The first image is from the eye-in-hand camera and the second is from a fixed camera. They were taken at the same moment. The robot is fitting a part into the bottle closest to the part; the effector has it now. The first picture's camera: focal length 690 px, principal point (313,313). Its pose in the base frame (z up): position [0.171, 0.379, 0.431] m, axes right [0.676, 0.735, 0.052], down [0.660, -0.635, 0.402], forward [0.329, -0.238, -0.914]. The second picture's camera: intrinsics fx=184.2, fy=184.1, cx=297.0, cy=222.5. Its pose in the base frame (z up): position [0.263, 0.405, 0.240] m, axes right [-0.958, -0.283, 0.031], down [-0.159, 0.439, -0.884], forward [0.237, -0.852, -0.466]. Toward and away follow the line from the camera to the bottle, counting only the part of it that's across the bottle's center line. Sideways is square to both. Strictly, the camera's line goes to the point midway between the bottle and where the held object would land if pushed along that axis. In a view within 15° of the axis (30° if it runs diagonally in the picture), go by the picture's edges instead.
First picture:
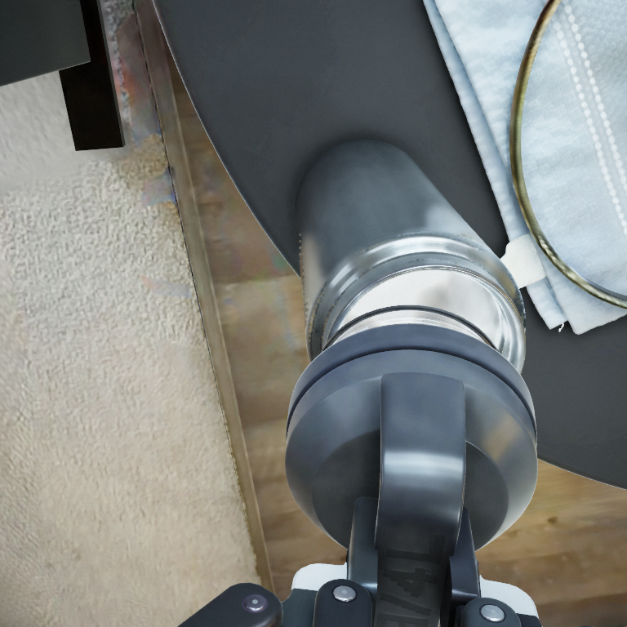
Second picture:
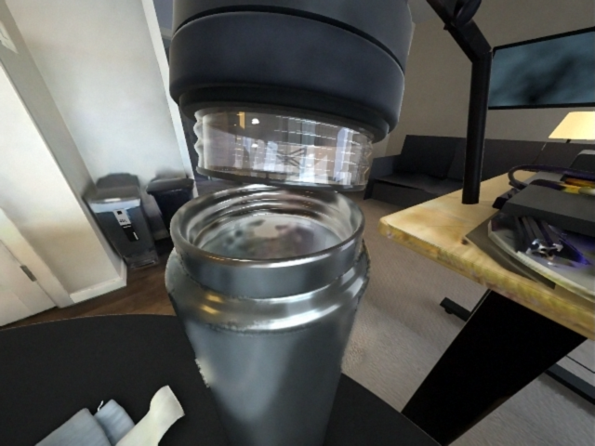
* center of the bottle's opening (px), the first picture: (425,360)
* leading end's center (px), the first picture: (408,385)
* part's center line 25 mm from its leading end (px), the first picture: (408,431)
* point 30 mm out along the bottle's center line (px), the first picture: (444,402)
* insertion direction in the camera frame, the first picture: [-0.05, -0.40, 0.91]
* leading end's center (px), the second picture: (284,179)
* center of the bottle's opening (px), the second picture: (273,206)
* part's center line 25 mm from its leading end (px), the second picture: (290,115)
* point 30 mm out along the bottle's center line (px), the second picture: (271,125)
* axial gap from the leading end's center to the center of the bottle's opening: 9.3 mm
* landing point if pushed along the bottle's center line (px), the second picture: (284,199)
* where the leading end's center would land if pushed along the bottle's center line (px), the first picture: (404,372)

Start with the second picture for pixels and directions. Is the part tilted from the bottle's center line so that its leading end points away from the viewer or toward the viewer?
toward

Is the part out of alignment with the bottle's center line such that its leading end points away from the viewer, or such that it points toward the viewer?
toward

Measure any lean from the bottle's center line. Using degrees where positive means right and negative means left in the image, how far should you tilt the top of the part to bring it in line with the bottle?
-5.8°

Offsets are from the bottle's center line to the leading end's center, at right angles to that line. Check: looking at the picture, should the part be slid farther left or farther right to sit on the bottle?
Farther left

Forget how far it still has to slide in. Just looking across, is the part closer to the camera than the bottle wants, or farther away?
farther away

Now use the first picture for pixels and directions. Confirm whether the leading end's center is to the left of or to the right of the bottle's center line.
left
